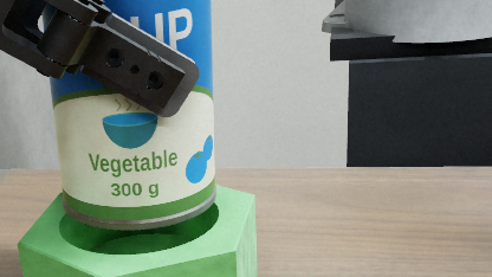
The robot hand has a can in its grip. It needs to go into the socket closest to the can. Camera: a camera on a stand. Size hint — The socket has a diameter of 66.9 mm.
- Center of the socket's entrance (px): (138, 217)
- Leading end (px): (138, 196)
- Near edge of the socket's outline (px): (141, 253)
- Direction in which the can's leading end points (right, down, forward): [0.09, 0.89, 0.46]
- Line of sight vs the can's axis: 67 degrees
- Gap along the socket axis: 3.7 mm
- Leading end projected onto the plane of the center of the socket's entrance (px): (139, 204)
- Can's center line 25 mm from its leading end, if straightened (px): (133, 141)
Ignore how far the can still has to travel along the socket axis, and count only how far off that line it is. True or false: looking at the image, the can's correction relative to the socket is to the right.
False
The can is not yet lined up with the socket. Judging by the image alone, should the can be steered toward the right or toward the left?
Toward the left
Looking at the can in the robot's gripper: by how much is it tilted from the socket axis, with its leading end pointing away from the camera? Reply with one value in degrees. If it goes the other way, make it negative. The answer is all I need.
0
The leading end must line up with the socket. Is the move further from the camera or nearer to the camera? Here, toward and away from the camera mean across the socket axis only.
Nearer
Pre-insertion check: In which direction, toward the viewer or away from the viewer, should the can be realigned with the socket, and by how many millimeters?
Toward the viewer, 13.1 mm
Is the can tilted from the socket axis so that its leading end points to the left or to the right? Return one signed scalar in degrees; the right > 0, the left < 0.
-2
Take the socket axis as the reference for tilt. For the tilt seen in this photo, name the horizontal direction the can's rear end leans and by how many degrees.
Right, 2°
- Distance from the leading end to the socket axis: 13.2 mm
